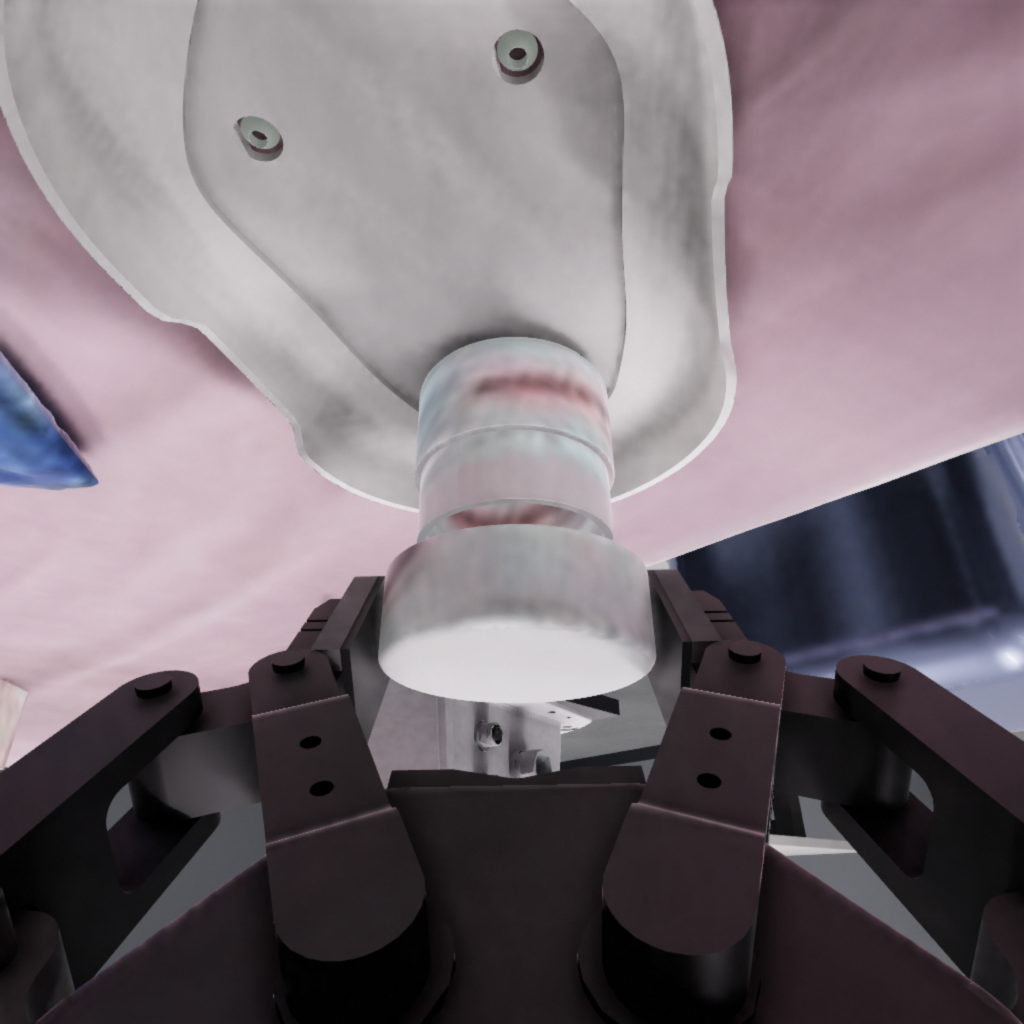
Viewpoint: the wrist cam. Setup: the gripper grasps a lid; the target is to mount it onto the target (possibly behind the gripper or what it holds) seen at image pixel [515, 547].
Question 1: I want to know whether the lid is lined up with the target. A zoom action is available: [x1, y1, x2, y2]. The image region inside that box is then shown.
[350, 340, 720, 710]
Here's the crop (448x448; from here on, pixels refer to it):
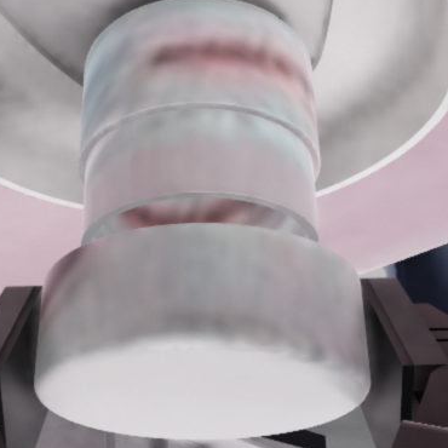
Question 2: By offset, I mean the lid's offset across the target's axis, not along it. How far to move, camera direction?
7 mm away from the camera.
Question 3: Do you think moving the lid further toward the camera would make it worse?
Yes
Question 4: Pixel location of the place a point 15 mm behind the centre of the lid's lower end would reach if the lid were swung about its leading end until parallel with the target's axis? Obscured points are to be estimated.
(202, 377)
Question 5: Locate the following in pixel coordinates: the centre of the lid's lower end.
(201, 294)
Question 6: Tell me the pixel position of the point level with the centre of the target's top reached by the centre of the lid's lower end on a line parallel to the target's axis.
(200, 234)
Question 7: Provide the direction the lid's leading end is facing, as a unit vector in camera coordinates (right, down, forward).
[0.00, -0.88, 0.48]
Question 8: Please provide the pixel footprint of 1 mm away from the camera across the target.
2.3
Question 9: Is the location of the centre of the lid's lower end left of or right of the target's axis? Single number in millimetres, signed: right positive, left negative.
0
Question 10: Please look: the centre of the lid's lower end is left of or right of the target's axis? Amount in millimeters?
0 mm
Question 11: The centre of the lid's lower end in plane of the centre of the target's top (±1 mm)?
no
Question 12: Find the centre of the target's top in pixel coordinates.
(200, 251)
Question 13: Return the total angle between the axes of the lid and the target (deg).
1 degree
